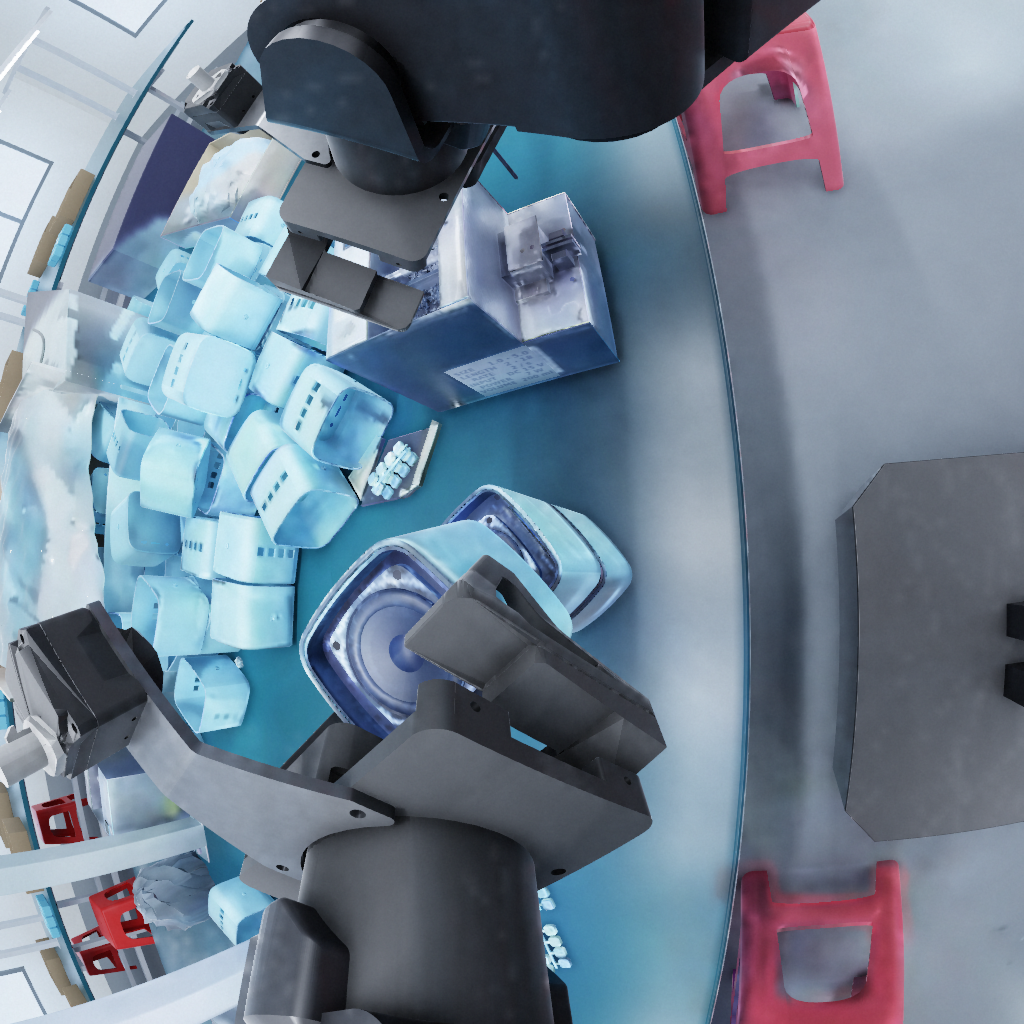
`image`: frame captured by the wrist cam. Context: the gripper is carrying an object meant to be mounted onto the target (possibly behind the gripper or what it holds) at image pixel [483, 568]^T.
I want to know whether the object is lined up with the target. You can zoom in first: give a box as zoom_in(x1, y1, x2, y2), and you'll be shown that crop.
zoom_in(340, 390, 760, 810)
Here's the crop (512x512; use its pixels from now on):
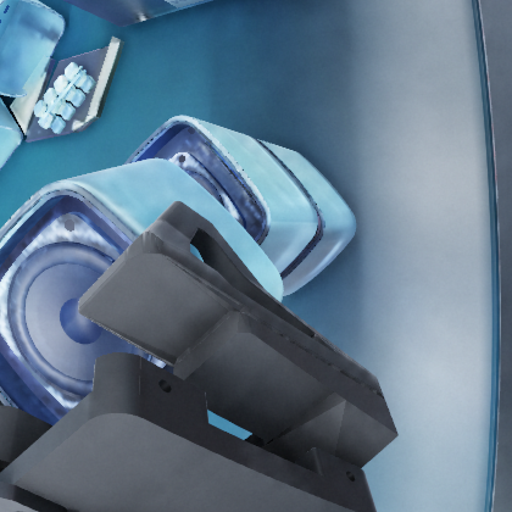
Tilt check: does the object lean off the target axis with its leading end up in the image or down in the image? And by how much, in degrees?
Up, 12 degrees
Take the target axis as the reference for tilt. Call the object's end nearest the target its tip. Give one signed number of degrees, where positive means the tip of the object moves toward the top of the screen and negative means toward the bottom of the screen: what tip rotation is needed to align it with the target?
-12
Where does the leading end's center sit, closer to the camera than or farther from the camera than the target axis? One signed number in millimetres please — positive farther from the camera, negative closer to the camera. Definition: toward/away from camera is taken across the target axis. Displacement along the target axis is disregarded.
-19
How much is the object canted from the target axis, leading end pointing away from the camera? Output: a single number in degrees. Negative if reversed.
8
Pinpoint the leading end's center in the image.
(162, 281)
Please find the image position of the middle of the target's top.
(175, 217)
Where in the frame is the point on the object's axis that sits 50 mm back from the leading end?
(97, 326)
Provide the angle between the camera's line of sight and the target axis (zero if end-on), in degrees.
31 degrees
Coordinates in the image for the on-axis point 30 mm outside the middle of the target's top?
(137, 215)
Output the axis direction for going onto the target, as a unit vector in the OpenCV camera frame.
[0.46, 0.12, 0.88]
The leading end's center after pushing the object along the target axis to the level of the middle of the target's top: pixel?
(217, 274)
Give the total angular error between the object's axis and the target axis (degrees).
15 degrees
